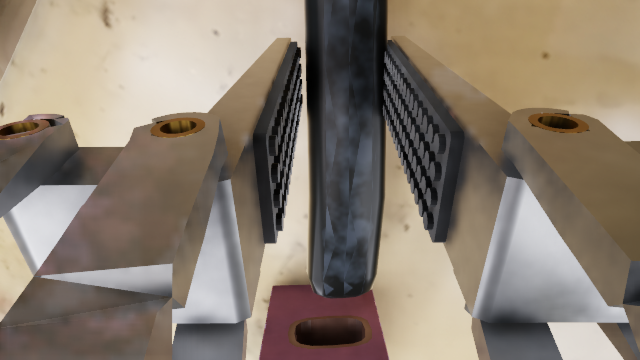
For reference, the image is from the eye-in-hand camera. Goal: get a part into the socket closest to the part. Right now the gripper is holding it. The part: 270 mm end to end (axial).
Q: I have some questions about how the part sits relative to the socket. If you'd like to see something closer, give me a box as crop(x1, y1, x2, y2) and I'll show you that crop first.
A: crop(210, 0, 570, 360)
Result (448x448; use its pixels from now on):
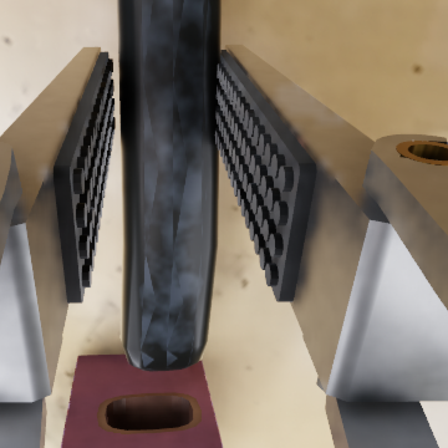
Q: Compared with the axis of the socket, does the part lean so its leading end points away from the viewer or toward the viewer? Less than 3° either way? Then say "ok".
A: away
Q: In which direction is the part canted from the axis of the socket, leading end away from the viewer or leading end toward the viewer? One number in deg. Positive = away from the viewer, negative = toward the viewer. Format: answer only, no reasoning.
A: 5
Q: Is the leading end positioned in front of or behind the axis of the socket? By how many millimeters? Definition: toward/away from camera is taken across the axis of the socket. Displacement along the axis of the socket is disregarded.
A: behind, 3.1 mm
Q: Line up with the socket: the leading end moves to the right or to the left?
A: left
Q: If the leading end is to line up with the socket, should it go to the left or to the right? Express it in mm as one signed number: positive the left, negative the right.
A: 4.6
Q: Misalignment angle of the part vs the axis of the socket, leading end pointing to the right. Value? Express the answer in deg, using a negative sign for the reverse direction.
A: -1
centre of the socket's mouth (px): (149, 412)
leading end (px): (163, 362)
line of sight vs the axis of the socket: 51°
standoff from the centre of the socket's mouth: 15.5 mm
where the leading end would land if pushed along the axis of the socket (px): (163, 405)
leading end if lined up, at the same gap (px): (148, 368)
